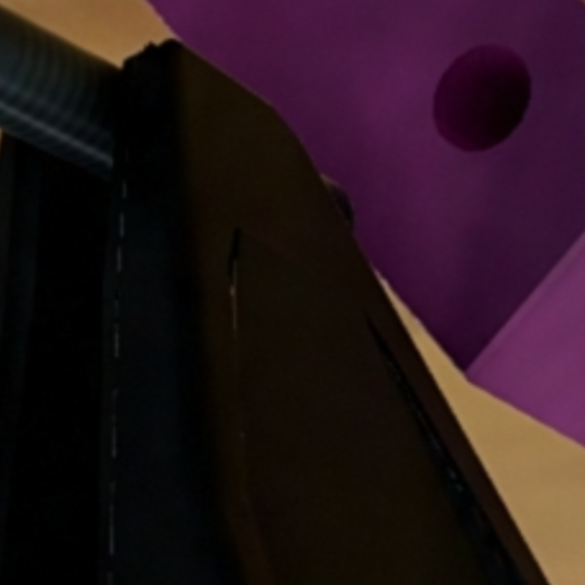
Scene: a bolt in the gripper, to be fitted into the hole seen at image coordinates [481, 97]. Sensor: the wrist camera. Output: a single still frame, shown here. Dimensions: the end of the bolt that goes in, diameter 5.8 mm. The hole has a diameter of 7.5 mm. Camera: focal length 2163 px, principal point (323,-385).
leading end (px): (323,229)
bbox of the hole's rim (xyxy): [432, 44, 530, 151]
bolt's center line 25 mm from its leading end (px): (53,93)
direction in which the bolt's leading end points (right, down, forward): [0.58, 0.48, 0.65]
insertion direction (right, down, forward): [0.54, 0.51, 0.67]
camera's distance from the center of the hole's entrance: 14.9 cm
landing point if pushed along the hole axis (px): (410,282)
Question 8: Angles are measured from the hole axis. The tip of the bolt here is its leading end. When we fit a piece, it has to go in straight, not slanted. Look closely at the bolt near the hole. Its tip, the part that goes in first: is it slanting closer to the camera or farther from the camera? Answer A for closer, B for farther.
A
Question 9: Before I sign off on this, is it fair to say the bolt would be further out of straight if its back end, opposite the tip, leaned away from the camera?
Yes
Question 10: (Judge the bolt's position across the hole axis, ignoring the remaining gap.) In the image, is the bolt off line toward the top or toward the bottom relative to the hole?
Toward the bottom
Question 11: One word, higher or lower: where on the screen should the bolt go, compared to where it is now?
higher
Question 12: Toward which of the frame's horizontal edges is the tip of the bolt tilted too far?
Toward the top edge
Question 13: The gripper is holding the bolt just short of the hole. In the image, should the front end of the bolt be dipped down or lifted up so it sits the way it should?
down
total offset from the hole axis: 1.28 cm
